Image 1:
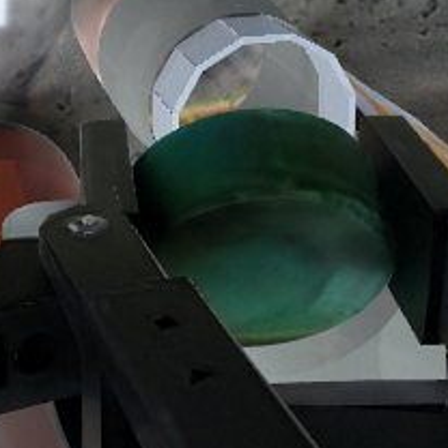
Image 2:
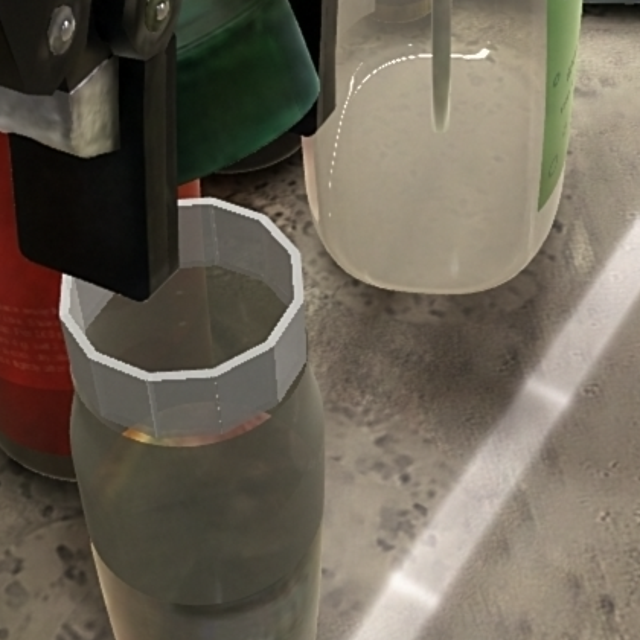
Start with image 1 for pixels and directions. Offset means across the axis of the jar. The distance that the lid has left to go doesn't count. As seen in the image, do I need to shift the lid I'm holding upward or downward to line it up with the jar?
upward
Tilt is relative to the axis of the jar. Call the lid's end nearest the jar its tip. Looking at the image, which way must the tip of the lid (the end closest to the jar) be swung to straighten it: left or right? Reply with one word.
left
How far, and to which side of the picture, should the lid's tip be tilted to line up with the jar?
8° to the left
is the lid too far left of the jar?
yes
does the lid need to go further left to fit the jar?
no
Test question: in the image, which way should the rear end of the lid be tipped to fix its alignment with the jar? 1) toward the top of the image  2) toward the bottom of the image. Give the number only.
1
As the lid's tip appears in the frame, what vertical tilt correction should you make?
Tip tilted down
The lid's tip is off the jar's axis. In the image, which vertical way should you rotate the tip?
Down
